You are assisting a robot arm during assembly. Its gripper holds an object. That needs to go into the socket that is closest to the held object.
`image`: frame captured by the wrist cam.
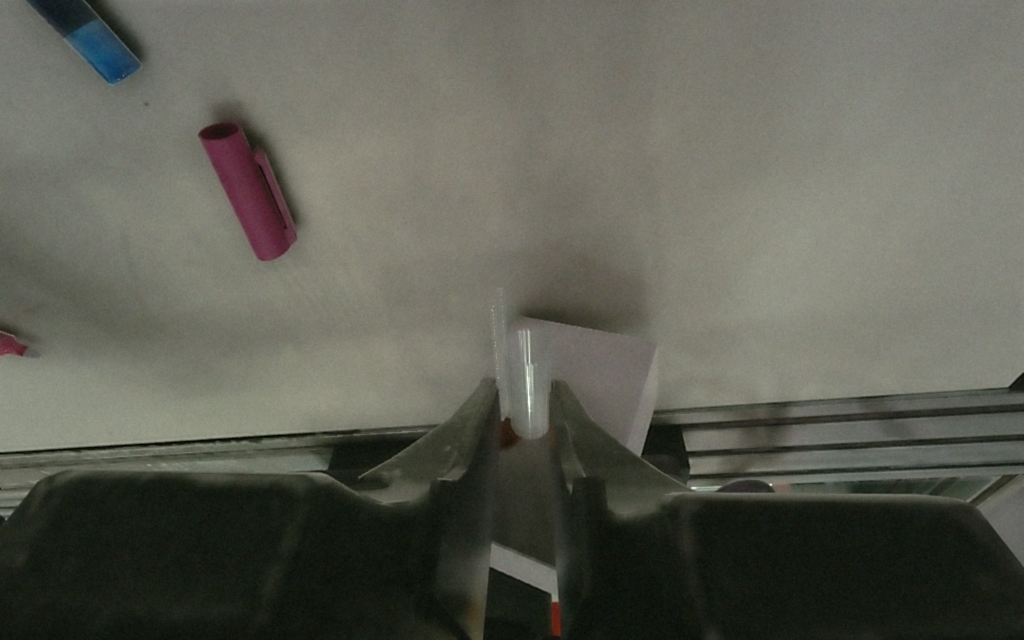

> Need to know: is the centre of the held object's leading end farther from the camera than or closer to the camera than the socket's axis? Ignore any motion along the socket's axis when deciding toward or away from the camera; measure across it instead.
Closer
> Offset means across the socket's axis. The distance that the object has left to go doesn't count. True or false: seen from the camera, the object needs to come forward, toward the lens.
False
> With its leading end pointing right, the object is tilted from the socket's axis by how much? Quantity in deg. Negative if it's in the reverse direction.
-9
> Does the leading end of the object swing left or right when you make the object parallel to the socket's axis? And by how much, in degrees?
9 degrees right
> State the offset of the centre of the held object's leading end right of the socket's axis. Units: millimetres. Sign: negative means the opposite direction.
9.4
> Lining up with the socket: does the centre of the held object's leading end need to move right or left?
Left
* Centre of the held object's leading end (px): (525, 420)
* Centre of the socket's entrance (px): (496, 428)
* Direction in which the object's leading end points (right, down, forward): [0.04, 0.68, 0.73]
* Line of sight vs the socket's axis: 33 degrees
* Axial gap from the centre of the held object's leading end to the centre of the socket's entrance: 9.2 mm
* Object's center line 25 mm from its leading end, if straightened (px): (507, 372)
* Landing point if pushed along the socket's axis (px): (531, 435)
